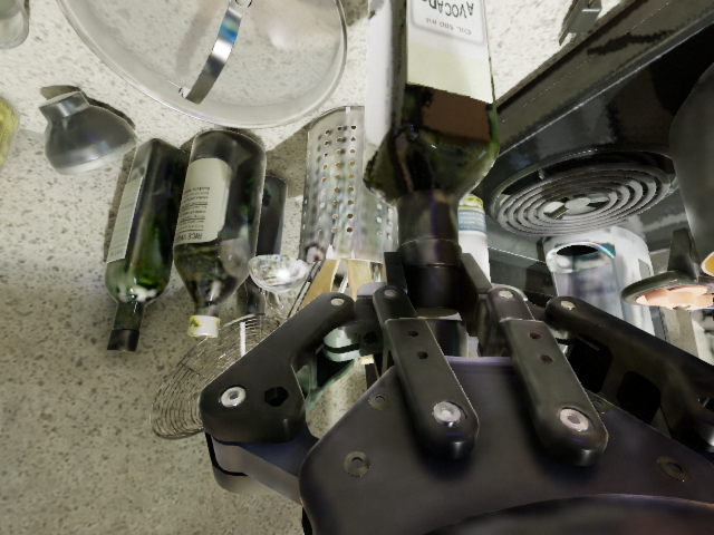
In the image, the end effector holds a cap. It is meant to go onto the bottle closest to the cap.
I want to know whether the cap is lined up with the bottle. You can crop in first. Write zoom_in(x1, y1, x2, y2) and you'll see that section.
zoom_in(380, 250, 500, 370)
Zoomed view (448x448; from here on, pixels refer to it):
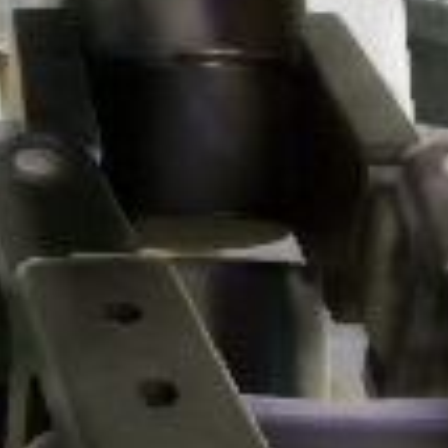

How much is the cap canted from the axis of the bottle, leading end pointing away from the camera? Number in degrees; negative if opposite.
-4

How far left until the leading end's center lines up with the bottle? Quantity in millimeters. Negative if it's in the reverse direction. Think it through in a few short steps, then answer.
Leading end at (186, 267), bottle at (187, 235)
Gap along the axis ≈ 4.6 mm
Pushed straight on, it lands at (185, 227)
Its miss has a component of 1.7 px left
Scale that way ≈ 8.75 px/mm
Offset = 1.7 / 8.75 = 0.2 mm
Final answer: -0.2
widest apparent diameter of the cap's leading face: 267 px
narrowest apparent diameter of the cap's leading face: 22 px
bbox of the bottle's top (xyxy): [83, 214, 294, 252]
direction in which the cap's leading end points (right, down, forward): [0.02, -0.97, 0.23]
